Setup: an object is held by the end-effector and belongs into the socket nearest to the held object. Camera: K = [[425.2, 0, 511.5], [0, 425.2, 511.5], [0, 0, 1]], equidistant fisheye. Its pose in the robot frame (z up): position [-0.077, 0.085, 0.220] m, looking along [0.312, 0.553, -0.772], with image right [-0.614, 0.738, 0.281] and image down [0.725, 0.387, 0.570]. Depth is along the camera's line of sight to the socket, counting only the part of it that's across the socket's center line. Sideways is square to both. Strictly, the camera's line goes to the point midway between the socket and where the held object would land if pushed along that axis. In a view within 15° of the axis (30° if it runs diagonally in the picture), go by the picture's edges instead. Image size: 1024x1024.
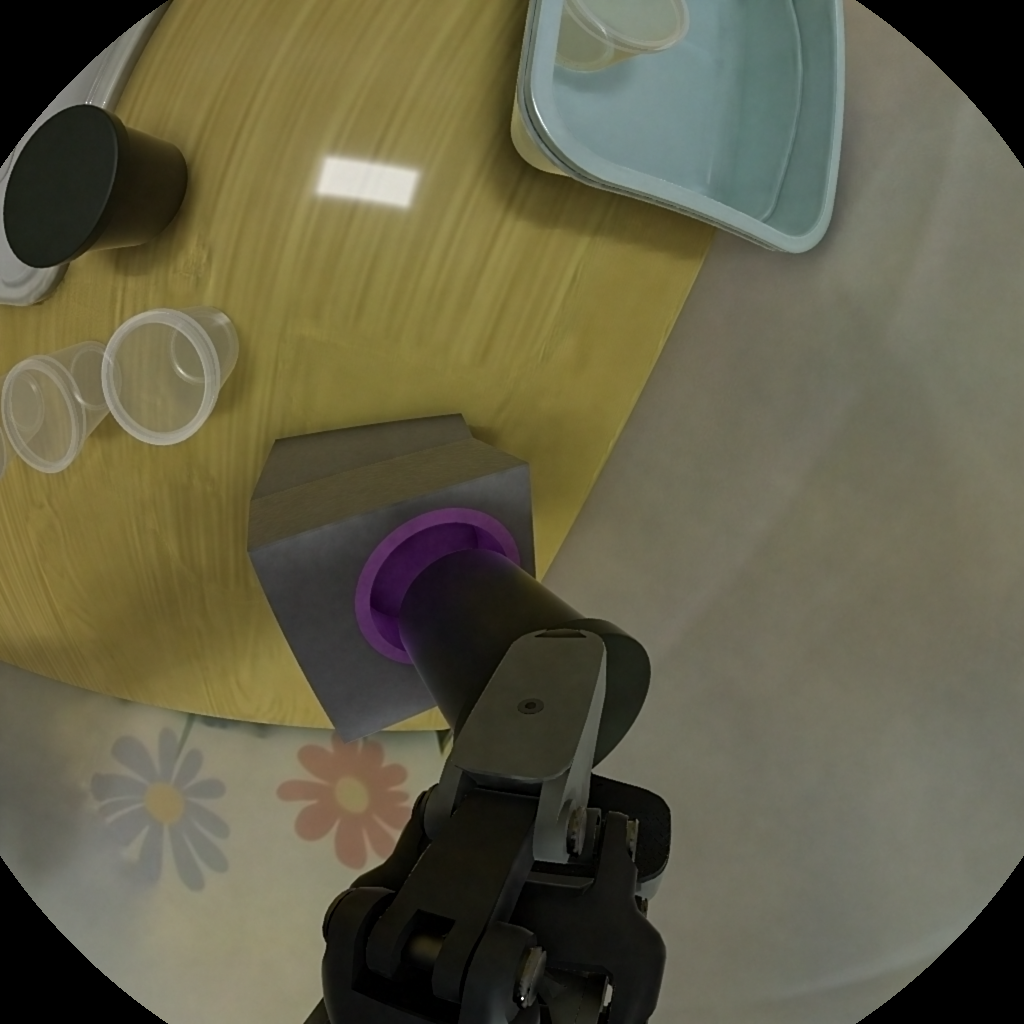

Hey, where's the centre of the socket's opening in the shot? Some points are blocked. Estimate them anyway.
(443, 593)

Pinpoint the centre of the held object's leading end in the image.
(463, 610)

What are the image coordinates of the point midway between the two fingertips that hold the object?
(580, 706)

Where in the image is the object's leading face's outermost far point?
(494, 647)

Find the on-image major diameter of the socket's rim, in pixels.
151 px

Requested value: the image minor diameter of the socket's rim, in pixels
118 px

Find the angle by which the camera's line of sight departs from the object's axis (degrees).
38 deg

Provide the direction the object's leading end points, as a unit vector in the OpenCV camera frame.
[-0.49, -0.28, 0.83]

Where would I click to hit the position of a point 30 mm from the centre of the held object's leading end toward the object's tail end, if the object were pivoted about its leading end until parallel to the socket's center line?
(500, 654)

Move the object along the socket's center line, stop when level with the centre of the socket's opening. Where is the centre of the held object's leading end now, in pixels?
(456, 602)

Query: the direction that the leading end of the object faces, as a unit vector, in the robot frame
[0.36, -0.01, -0.93]

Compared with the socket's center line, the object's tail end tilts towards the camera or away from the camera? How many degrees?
Towards, 5 deg

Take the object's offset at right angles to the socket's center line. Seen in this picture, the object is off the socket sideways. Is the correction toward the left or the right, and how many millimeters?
Toward the left, 1.7 mm

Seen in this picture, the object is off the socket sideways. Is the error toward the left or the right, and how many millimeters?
Toward the right, 1.7 mm

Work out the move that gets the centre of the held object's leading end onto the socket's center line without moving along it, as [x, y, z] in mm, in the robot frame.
[-2.2, -7.7, 0.0]

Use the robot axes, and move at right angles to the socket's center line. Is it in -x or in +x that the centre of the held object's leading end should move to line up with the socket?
-x

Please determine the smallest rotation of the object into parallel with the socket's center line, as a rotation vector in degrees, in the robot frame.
[-4, 3, -2]

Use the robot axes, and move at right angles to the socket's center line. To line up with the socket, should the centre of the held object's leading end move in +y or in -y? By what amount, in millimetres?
-y, 7.7 mm

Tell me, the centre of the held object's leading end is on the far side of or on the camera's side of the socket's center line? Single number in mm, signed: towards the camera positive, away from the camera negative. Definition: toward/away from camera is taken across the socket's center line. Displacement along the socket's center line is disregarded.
-7.9

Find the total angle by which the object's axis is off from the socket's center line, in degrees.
5 deg
